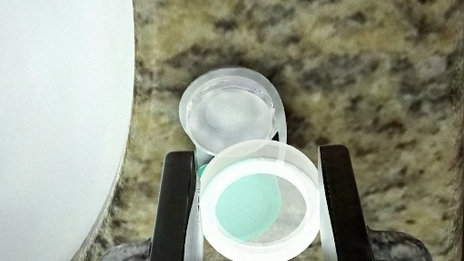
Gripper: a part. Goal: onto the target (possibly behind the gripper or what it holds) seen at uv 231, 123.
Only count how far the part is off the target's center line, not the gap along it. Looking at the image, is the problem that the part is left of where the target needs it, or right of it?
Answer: It's right of it.
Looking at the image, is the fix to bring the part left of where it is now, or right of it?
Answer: The fix is to bring it left.
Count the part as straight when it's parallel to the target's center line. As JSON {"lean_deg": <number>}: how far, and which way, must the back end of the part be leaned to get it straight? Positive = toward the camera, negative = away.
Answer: {"lean_deg": -14.3}
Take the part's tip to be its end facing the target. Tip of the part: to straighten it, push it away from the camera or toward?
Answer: Toward
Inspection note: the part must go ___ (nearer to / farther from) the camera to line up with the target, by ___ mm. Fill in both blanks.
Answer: Farther from, 4.0 mm
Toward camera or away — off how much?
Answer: 4.0 mm toward the camera.
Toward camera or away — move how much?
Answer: 4.0 mm away from the camera.
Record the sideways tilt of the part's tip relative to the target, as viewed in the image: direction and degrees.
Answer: Right, 3.1°
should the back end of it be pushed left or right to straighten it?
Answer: right
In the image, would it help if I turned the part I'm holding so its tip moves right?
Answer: No
